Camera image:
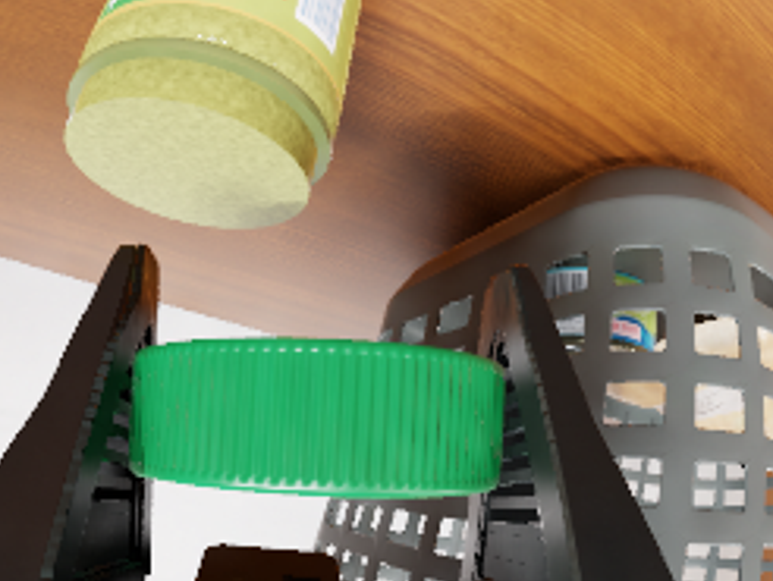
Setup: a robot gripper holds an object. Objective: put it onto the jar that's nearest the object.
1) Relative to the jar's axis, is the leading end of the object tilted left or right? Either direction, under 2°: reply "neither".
left
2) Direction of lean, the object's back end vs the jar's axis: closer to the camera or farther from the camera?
farther
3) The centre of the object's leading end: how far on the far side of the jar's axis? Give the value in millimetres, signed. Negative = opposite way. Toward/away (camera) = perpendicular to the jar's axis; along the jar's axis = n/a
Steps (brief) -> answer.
Leading end at (318, 370), jar at (183, 174)
Gap along the axis ≈ 42.0 mm
Pushed straight on, it lands at (353, 169)
Its miss has a component of 43.1 px closer to the camera
Scale that way ≈ 2.21 px/mm
Offset = 43.1 / 2.21 = 19.5 mm
Final answer: -19.5
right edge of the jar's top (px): (308, 202)
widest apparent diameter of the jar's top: 253 px
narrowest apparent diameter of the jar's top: 116 px
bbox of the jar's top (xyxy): [63, 98, 308, 229]
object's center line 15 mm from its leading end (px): (315, 453)
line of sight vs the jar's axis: 63°
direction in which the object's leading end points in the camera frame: [0.06, -0.97, 0.22]
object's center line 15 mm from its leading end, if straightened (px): (303, 452)
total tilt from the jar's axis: 9°
